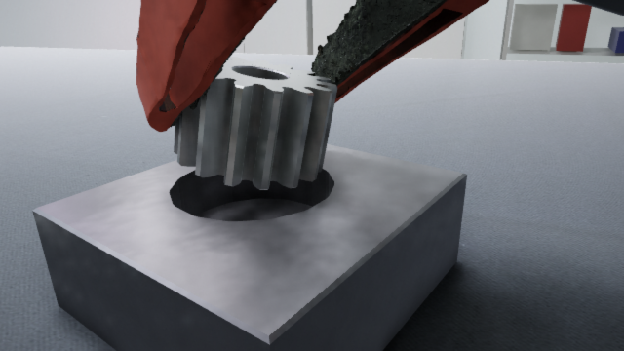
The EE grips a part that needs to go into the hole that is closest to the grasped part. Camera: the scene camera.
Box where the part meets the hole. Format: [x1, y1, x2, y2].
[100, 61, 390, 351]
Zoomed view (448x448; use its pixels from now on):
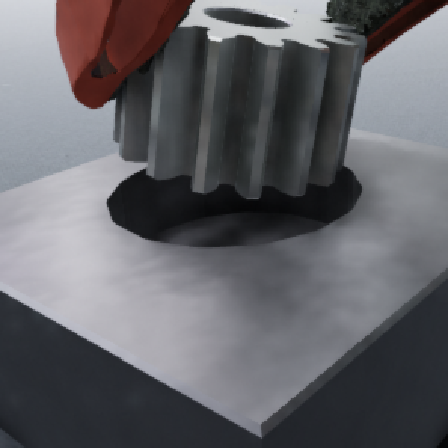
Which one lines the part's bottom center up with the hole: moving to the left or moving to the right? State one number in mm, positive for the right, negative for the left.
0.5
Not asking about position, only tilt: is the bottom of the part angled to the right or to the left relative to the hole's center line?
Left
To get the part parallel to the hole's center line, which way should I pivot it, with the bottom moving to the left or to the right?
Right
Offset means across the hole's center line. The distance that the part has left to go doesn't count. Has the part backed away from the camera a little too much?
Yes
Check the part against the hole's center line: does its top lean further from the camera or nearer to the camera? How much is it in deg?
2° nearer
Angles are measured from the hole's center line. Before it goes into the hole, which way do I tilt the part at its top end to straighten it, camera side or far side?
Far side
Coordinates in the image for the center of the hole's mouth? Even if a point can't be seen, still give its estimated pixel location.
(236, 189)
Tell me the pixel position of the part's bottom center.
(230, 150)
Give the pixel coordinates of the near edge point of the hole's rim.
(240, 246)
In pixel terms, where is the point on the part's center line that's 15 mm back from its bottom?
(240, 73)
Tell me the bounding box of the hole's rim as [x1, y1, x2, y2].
[107, 147, 360, 246]
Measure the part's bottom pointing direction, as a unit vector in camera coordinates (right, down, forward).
[-0.17, 0.91, 0.37]
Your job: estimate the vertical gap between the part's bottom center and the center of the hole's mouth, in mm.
5.9
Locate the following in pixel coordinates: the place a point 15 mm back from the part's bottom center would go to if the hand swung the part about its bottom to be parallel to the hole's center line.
(225, 72)
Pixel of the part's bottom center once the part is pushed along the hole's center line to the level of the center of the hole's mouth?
(233, 179)
